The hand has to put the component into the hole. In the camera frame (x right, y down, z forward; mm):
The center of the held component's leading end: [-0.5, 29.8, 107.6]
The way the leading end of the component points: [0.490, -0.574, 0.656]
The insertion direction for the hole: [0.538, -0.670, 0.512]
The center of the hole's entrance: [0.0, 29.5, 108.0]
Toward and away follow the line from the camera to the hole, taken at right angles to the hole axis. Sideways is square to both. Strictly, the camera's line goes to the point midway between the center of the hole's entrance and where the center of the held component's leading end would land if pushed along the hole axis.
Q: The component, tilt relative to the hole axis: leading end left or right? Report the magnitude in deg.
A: 1° left
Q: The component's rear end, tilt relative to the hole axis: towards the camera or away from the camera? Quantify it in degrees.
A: 10° towards
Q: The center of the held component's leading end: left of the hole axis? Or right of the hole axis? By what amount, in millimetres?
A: 0.2 mm left
